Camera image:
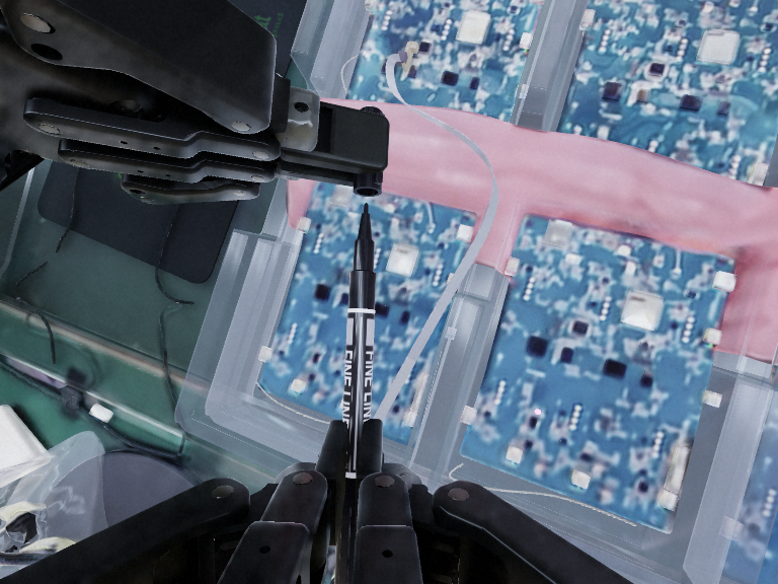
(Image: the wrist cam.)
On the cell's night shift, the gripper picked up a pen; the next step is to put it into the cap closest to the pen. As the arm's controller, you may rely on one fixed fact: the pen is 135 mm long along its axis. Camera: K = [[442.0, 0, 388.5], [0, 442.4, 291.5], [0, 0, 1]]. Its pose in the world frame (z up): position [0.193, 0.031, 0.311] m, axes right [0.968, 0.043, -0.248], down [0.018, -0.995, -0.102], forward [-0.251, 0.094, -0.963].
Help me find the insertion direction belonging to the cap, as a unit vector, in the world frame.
[0.00, 1.00, -0.03]

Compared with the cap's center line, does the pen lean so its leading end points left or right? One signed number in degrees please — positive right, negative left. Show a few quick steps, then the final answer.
Leading end at [366, 202]
50 mm back along its center line: [360, 337]
If it were straight, that would be at [358, 337]
The difference has a component of 1.8 px right
At about 2.79 px/mm, that's 1.8 / 2.79 = 0.6 mm
Its rear end leans asin(0.6 / 50) = 1° that way, so its leading end points left
Final answer: -1

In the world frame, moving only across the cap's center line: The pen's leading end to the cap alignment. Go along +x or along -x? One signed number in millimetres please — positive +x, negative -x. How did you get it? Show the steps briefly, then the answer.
Move right ≈ 0.1 mm, along [0.95, -0.01, -0.31]
Move to the far side ≈ 1.8 mm, along [-0.31, -0.03, -0.95]
x: 0.1 × 0.95 + 1.8 × -0.31 = -0.5 mm
Final answer: -0.5

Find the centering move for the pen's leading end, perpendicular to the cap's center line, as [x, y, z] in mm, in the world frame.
[-0.4, -0.1, -1.7]

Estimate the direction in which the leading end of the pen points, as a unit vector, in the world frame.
[-0.01, 1.00, -0.02]
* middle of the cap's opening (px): [367, 191]
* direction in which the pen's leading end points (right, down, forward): [0.04, -0.99, 0.12]
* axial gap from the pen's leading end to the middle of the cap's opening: 5.0 mm
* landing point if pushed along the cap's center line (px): [367, 189]
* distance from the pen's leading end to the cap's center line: 1.8 mm
